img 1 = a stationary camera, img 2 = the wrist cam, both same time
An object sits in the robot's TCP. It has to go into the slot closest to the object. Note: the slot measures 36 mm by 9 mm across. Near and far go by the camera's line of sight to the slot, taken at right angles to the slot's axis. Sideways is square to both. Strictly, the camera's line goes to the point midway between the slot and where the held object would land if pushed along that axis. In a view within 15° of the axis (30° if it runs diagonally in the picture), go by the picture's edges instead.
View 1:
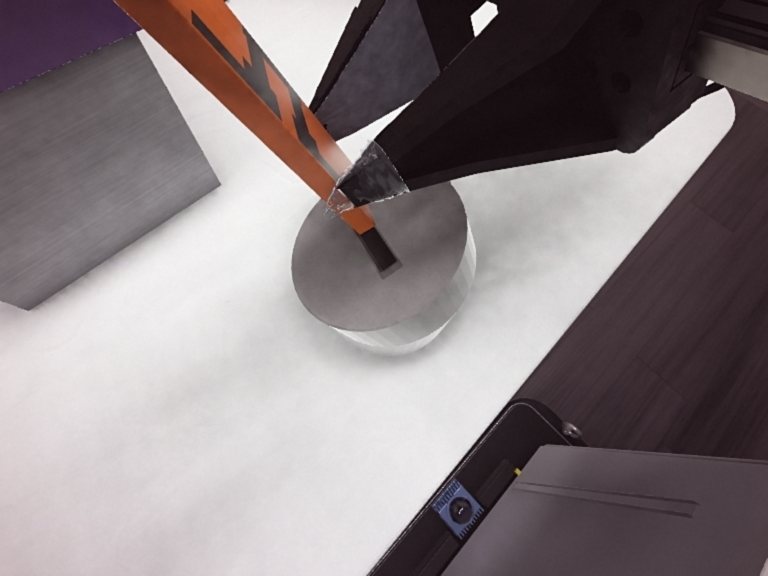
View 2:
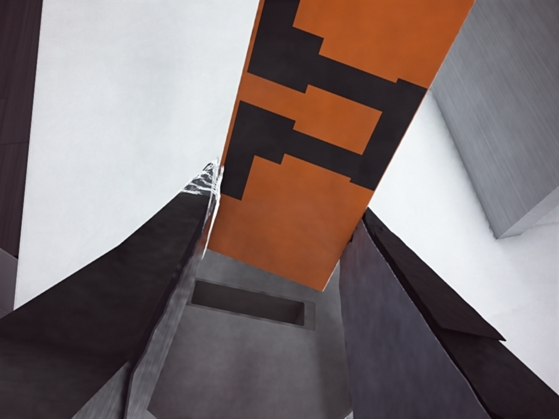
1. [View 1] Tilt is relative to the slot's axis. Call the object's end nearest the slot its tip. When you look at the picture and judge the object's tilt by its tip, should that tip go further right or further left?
The tip should go further left.
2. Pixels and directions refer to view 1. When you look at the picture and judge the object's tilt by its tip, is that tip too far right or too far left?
The tip is too far right.
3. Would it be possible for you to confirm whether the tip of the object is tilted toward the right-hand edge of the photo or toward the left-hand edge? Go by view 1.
It is tilted toward the right-hand edge.
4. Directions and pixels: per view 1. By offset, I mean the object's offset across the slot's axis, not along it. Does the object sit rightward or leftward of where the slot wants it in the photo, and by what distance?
Rightward, 6 mm
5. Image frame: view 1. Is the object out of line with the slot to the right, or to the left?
right
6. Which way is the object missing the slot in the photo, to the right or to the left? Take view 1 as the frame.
It's missing it to the right.
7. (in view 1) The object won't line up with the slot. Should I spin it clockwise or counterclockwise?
Spin it 11° counterclockwise.
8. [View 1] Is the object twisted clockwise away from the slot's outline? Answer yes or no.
Yes
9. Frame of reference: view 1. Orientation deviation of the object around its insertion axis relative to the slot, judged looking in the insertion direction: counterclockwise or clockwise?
clockwise
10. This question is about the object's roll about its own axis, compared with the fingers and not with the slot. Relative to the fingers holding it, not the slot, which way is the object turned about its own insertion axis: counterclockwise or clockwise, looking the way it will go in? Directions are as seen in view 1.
Clockwise
